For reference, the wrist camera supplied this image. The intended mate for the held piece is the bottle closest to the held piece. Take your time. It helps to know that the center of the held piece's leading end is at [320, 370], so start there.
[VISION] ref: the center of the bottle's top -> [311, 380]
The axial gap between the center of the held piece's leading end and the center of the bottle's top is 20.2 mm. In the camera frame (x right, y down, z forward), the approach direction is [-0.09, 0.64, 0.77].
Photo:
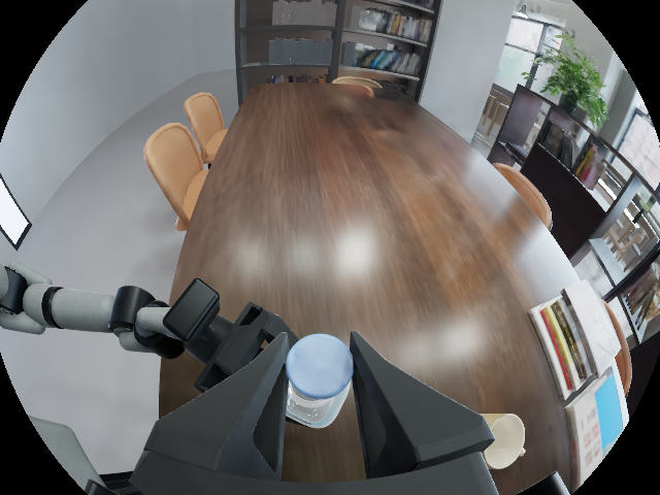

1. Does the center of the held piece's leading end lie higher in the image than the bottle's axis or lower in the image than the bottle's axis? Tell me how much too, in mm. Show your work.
Leading end at [320, 370], bottle at [311, 380]
Gap along the axis ≈ 20.2 mm
Pushed straight on, it lands at [318, 376]
Its miss has a component of 4.4 px up in the image
Scale that way ≈ 1.64 px/mm
Offset = 4.4 / 1.64 = 2.7 mm
Final answer: 2.7 mm higher
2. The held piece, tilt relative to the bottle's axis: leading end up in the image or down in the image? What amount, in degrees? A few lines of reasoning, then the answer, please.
Leading end at [320, 370]
10 mm back along its center line: [319, 366]
If it were straight, that would be at [321, 366]
The difference has a component of 0.3 px down in the image
At about 2.05 px/mm, that's 0.3 / 2.05 = 0.1 mm
Its back end leans asin(0.1 / 10) = 1° that way, so its leading end points up in the image
Final answer: 1° up
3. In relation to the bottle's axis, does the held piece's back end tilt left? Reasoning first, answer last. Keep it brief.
Leading end at [320, 370]
10 mm back along its center line: [319, 366]
If it were straight, that would be at [321, 366]
The difference has a component of 1.5 px left
At about 2.18 px/mm, that's 1.5 / 2.18 = 0.7 mm
Its back end leans asin(0.7 / 10) = 4° that way, so its leading end points right
Final answer: Yes
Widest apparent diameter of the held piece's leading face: 61 px
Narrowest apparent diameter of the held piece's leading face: 58 px
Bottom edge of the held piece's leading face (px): [319, 399]
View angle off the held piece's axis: 9°
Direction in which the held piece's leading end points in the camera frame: [-0.02, 0.63, 0.78]
